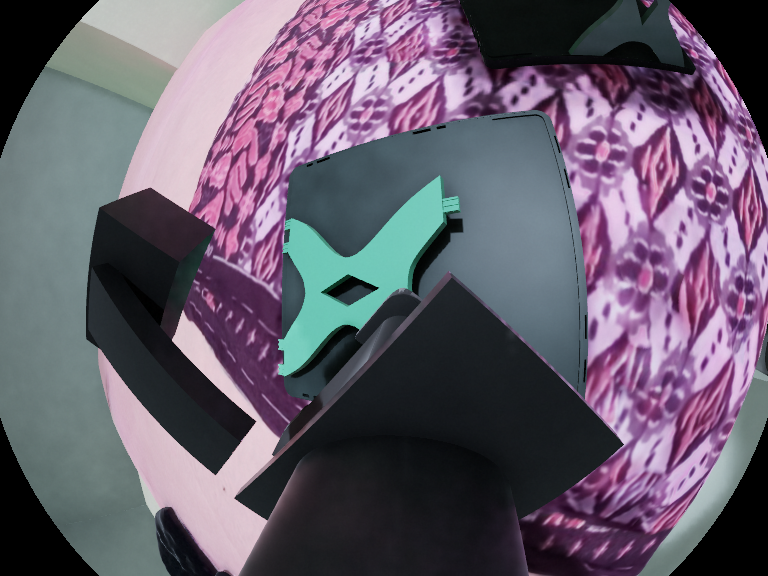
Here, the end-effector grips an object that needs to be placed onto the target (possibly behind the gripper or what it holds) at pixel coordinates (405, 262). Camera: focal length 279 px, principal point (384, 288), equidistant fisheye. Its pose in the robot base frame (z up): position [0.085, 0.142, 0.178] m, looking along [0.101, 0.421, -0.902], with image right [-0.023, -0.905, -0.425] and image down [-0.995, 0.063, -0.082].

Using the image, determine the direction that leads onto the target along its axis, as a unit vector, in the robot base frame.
[0.00, 0.00, -1.00]

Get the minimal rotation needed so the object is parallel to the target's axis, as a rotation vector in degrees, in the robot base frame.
[6, -2, 0]

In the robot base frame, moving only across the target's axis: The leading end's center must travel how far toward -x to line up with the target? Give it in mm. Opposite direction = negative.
-17.9

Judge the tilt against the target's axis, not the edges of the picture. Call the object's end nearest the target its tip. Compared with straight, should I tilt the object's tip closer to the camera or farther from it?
Farther from the camera.

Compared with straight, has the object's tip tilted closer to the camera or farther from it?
Closer to the camera.

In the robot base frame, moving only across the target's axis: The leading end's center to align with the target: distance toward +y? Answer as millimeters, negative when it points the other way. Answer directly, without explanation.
-31.3

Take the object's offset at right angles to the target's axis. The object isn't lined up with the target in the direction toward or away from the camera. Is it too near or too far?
Too far

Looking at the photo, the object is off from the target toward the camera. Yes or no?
No

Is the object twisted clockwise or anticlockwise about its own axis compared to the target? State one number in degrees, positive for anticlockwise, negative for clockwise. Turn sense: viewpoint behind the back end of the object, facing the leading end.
0

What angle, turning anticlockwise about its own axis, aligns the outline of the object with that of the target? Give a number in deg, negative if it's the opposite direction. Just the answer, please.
0

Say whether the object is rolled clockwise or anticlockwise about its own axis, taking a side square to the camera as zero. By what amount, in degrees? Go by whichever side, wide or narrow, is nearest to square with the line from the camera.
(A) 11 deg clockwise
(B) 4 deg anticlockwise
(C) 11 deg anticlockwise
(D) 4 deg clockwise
C

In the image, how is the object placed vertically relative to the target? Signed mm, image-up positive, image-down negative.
-26.8 mm

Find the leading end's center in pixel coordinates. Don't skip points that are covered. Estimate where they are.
(354, 291)

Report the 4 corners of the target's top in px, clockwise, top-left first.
(289, 169), (547, 108), (582, 421), (284, 395)

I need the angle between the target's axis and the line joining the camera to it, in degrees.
23

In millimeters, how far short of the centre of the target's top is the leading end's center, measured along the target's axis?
12.8 mm

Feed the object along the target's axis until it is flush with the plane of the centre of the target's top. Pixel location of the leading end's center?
(364, 292)

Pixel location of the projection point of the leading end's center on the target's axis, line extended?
(398, 258)
